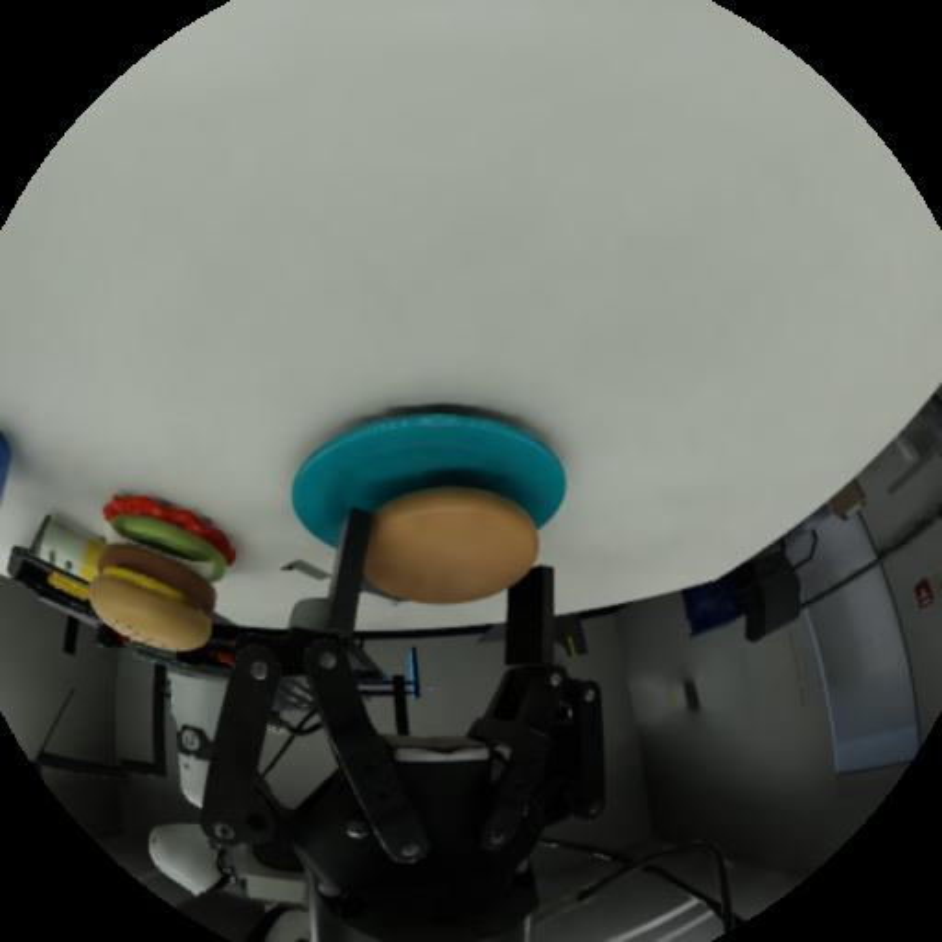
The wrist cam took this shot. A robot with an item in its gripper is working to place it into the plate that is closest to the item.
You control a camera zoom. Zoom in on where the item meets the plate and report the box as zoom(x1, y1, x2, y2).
zoom(210, 260, 680, 730)
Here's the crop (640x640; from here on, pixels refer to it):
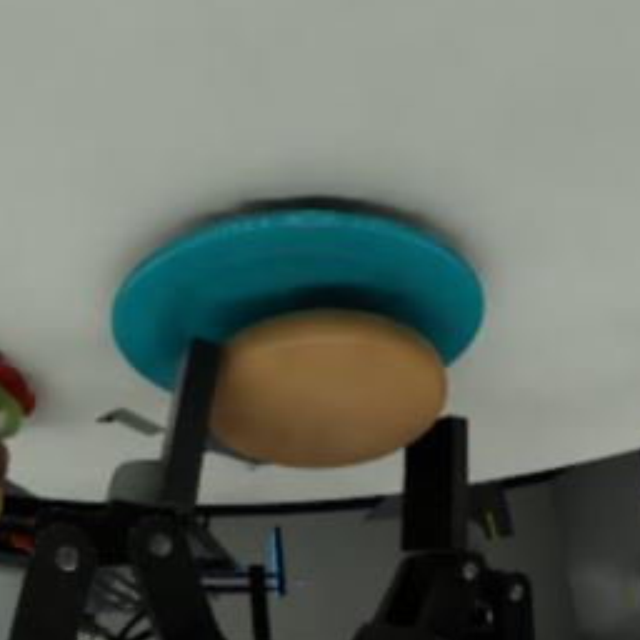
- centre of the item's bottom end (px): [322, 387]
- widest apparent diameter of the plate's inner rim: 337 px
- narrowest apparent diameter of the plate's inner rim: 172 px
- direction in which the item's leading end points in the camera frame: [-0.10, -0.68, 0.72]
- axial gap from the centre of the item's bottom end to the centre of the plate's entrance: 9.1 mm
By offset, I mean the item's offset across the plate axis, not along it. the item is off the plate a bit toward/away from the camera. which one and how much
away, 7.1 mm
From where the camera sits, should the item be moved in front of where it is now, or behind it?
in front
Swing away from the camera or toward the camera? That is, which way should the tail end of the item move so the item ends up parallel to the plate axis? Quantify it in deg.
11.5° away
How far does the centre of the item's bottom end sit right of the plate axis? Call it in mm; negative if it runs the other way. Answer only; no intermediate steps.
5.7
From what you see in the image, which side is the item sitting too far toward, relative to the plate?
The right
